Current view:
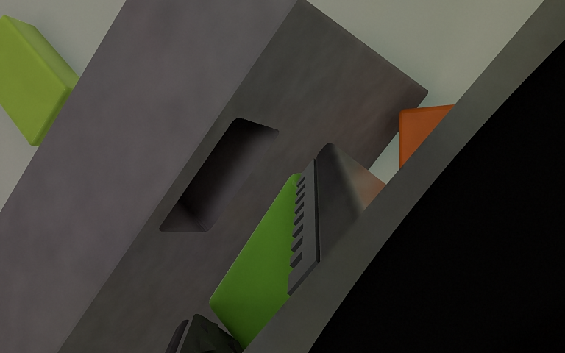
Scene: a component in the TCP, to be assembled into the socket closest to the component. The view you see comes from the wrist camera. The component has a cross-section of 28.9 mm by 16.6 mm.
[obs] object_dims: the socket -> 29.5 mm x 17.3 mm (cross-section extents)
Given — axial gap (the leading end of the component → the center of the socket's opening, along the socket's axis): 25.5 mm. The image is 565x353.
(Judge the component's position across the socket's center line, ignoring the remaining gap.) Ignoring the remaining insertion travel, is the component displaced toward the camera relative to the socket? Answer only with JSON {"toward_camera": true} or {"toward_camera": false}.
{"toward_camera": true}
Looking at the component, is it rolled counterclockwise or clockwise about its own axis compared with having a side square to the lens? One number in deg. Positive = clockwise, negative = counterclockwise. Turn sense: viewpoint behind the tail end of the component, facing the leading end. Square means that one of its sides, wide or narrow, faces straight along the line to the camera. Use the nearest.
-31
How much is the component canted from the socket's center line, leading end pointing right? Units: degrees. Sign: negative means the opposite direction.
1
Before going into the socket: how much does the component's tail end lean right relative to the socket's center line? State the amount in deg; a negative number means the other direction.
-1
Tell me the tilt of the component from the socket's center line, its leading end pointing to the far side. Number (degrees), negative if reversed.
0
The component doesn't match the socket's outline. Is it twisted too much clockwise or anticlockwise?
anticlockwise
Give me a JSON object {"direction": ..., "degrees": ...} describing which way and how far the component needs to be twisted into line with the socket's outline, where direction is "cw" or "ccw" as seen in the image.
{"direction": "cw", "degrees": 9}
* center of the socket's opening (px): (220, 179)
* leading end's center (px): (276, 235)
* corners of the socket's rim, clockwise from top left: (235, 116), (281, 130), (208, 232), (156, 231)
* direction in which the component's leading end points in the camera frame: [-0.63, -0.64, 0.45]
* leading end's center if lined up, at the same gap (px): (299, 261)
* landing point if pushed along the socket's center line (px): (189, 144)
